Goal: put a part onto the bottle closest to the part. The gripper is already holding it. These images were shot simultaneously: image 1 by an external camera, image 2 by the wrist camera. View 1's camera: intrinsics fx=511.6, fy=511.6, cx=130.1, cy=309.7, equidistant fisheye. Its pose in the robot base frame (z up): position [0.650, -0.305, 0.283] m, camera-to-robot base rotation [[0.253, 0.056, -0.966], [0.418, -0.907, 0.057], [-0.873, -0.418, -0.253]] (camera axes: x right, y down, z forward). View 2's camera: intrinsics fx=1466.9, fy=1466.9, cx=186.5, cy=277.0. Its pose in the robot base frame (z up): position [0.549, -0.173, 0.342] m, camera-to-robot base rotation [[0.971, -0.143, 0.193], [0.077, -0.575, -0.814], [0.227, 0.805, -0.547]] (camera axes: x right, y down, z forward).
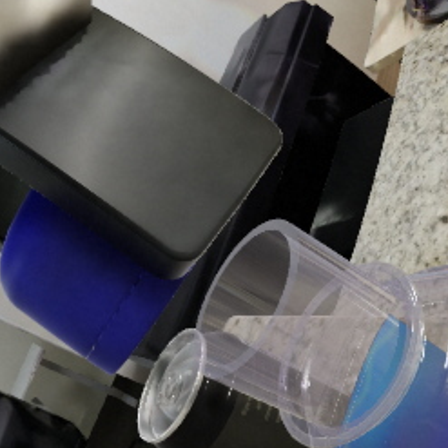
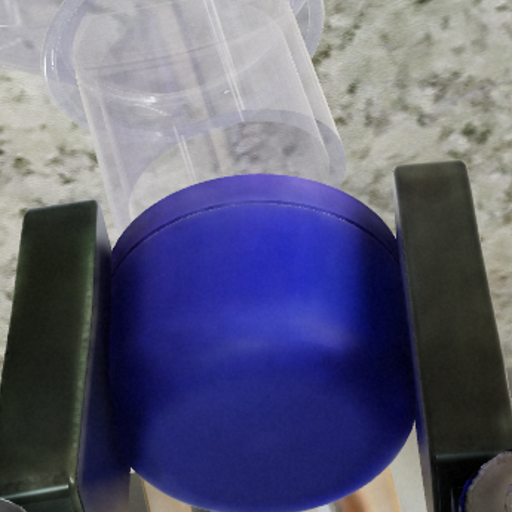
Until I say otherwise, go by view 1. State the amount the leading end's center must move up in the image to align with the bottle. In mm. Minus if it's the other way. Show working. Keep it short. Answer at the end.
Leading end at (174, 282), bottle at (241, 296)
Gap along the axis ≈ 10.2 mm
Pushed straight on, it lands at (234, 313)
Its miss has a component of 17.9 px down in the image
Scale that way ≈ 6.99 px/mm
Offset = 17.9 / 6.99 = 2.6 mm
Answer: 2.6

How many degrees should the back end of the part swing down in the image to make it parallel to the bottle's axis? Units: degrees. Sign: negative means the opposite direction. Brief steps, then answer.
Leading end at (174, 282)
10 mm back along its center line: (113, 241)
If it were straight, that would be at (109, 249)
The difference has a component of 8.7 px up in the image
At about 7.48 px/mm, that's 8.7 / 7.48 = 1.2 mm
Its back end leans asin(1.2 / 10) = 7° that way, so its leading end points down in the image
Answer: 7

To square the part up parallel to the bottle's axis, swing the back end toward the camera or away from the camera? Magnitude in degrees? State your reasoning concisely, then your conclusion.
If it were straight, the part would be seen about 72° from end-on
It's seen about 87° from end-on
Its back end leans 87 - 72 = 15° away from the camera, so its leading end points toward the camera
Answer: Toward, 15 deg

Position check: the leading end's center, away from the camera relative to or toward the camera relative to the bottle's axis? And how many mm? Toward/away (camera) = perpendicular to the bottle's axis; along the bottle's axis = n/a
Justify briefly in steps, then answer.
View 1: leading end at (174, 282), bottle at (241, 296)
View 2: leading end at (254, 283), bottle at (229, 191)
Let g be the gap along the axis, d the offset away from view 1's camera, and s the offset downward in view 1
s ≈ 2.6 mm
In view 1 it looks 8.9 mm out along the axis: 0.91 g + 0.42 d - 0.01 s = 8.9
In view 2 it looks -0.4 mm across the axis (right is positive): -0.9 d - 0.44 s = -0.4
Solving: g = 10.2 mm, d = -0.8 mm
Answer: Toward, 0.8 mm
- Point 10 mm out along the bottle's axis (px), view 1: (182, 265)
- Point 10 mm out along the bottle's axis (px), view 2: (254, 268)
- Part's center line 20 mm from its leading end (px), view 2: (262, 439)
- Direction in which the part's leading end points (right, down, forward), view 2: [-0.01, -0.72, 0.70]
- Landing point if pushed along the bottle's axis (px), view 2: (230, 206)
